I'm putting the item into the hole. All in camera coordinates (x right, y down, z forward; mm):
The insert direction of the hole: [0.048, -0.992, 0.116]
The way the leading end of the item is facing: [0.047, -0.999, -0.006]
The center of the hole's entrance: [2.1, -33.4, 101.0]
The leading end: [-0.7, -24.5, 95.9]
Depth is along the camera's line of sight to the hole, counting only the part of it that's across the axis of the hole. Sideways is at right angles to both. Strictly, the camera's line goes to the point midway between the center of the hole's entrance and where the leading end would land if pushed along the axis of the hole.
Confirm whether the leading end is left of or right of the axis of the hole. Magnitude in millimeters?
Left, 2.4 mm
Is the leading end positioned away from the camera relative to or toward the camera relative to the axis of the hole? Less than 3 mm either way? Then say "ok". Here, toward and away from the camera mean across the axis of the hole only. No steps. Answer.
Toward
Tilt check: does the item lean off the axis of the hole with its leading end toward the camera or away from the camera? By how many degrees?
Toward, 7°
